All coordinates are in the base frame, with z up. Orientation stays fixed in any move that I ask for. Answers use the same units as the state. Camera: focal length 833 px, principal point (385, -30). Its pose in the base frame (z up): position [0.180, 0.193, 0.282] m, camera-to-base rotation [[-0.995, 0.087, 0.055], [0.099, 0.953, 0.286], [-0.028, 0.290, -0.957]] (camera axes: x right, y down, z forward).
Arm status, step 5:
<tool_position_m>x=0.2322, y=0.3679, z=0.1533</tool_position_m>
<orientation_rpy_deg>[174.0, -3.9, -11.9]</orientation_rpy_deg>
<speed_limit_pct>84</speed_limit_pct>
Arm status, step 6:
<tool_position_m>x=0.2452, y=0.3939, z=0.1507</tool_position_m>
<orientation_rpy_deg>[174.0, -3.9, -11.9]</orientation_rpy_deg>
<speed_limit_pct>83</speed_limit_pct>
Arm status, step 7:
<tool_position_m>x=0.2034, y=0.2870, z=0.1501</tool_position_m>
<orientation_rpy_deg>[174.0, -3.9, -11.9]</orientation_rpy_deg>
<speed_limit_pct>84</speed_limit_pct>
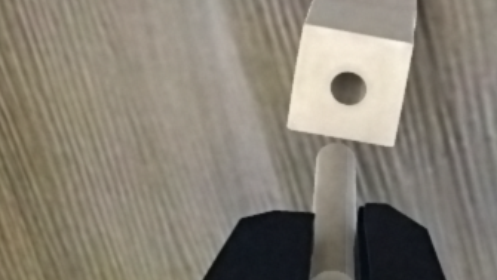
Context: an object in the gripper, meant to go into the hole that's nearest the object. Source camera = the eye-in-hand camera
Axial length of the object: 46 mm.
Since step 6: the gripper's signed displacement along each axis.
x=-0.0418, y=-0.1069, z=-0.0006
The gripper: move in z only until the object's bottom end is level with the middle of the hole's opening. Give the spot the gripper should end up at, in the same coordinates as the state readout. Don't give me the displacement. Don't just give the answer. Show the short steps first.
Now at x=0.2034, y=0.2870, z=0.1501
Move by x=0.0000, y=0.0000, z=-0.0329
x: 0.2034 + 0.0000 = 0.2034
y: 0.2870 + 0.0000 = 0.2870
z: 0.1501 - 0.0329 = 0.1172
Answer: x=0.2034, y=0.2870, z=0.1172
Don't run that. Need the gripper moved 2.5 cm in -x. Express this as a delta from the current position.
x=-0.0250, y=0.0000, z=0.0000
